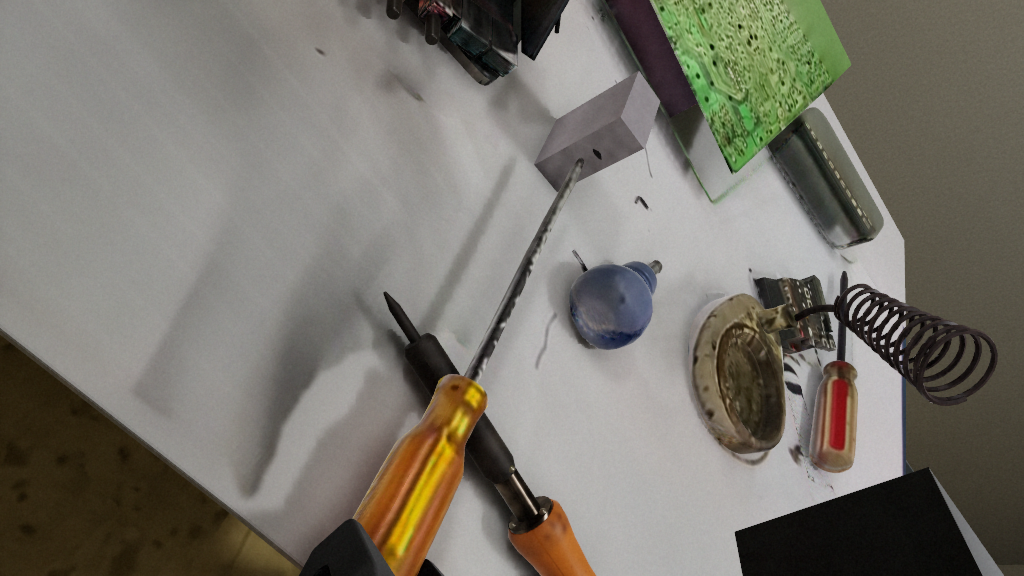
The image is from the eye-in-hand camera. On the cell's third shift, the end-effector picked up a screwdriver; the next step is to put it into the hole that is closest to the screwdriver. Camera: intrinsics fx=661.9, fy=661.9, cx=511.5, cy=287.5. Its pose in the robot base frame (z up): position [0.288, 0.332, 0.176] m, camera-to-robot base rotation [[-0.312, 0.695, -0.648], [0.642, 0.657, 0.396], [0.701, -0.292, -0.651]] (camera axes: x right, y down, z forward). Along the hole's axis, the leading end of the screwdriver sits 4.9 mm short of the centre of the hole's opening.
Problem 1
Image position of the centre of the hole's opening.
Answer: (597, 154)

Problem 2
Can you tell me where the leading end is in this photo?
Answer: (582, 159)

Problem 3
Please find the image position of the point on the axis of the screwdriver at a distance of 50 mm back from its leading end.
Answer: (543, 233)

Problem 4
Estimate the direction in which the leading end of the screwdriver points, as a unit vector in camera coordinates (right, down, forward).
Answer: [0.37, -0.70, 0.61]

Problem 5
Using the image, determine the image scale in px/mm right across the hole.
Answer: 2.3

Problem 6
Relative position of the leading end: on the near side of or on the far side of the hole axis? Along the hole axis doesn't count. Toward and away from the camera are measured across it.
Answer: far side

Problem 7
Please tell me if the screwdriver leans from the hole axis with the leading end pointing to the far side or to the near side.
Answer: near side

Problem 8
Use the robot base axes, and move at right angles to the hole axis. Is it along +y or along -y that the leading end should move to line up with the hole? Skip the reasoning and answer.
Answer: +y

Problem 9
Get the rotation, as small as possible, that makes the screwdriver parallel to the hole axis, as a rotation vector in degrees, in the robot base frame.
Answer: [0, -4, 1]

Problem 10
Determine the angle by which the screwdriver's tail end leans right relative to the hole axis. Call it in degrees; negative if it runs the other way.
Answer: -3

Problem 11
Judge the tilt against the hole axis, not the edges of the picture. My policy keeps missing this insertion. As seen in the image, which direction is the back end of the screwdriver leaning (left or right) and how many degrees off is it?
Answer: Left, 3 degrees

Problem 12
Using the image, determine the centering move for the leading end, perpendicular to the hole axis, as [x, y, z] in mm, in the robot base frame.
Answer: [0.0, 3.5, 4.6]

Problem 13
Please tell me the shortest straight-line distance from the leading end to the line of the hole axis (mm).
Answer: 5.8 mm
